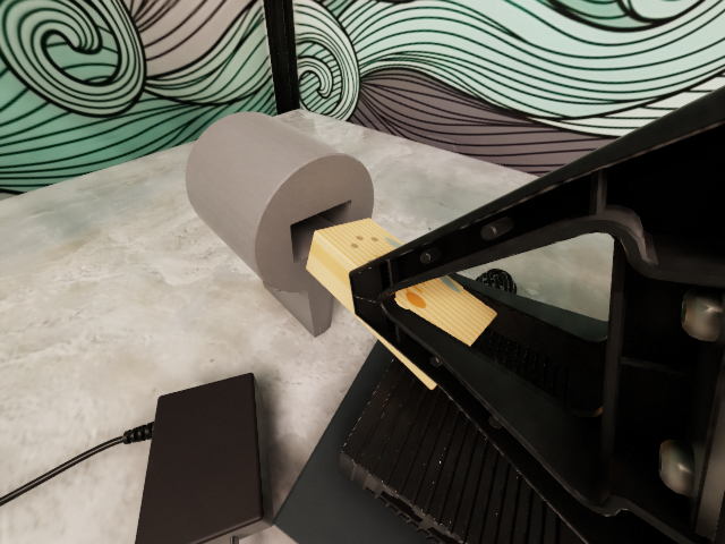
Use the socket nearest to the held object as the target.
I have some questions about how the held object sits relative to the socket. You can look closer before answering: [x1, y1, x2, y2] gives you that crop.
[260, 180, 490, 410]
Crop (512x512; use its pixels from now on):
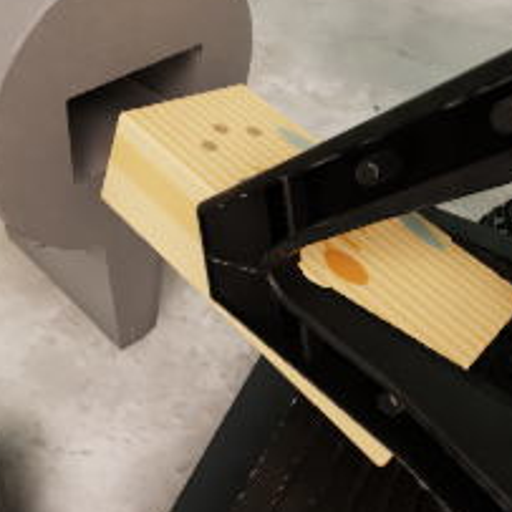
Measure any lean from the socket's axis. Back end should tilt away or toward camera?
toward
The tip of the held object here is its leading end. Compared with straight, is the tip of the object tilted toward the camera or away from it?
The tip is tilted 3° toward the camera.
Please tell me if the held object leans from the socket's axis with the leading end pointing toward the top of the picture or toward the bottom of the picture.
up
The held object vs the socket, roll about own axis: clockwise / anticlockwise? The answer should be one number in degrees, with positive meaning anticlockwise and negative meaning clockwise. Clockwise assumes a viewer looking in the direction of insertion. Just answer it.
-12
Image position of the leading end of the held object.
[173, 137]
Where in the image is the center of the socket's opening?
[139, 113]
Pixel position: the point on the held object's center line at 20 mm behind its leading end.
[256, 206]
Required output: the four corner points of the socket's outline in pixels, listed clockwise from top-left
[65, 100], [203, 42], [197, 123], [74, 186]
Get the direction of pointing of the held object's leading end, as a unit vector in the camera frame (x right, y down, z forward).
[-0.69, -0.59, 0.41]
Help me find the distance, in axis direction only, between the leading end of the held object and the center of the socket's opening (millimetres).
9
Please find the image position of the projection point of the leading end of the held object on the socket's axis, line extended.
[173, 137]
